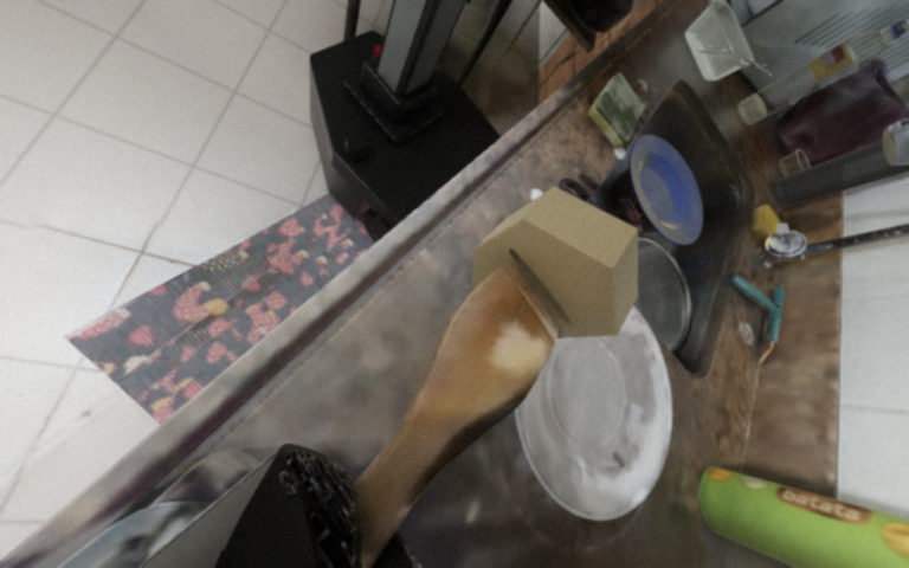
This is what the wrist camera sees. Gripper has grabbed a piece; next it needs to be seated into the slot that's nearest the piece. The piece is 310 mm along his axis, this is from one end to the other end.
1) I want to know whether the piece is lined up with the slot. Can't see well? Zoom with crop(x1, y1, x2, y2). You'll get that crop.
crop(270, 128, 710, 568)
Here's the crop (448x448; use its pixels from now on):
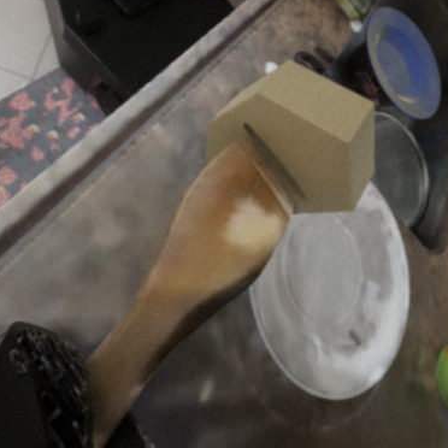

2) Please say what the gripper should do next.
Tilt the piece's back end 16° to the far side, pivoting on its leading end. Move the piece 2 mm to the near side. Then slide it straight in.
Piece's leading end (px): (268, 171)
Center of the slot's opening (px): (275, 162)
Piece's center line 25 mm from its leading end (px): (252, 193)
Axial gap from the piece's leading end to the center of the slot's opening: 7 mm
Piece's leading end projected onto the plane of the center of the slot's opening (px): (274, 163)
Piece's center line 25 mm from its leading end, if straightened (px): (247, 198)
